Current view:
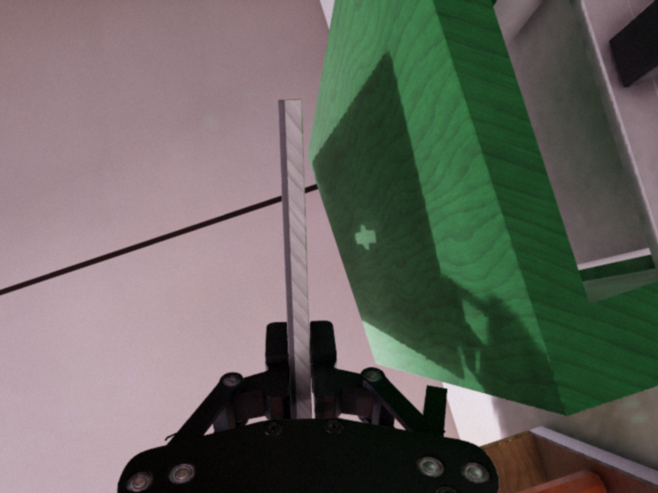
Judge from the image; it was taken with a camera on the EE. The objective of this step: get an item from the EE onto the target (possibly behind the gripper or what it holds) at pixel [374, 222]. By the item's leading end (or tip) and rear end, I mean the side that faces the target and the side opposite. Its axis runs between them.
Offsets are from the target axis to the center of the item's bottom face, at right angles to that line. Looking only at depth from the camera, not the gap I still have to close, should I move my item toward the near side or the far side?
Toward the near side.
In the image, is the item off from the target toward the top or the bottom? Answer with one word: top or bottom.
bottom
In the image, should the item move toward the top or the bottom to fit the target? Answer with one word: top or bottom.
top
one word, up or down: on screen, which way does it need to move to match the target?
up
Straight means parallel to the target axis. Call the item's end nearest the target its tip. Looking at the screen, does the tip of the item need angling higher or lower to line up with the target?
Higher
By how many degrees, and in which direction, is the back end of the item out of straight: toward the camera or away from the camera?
5°, away from the camera
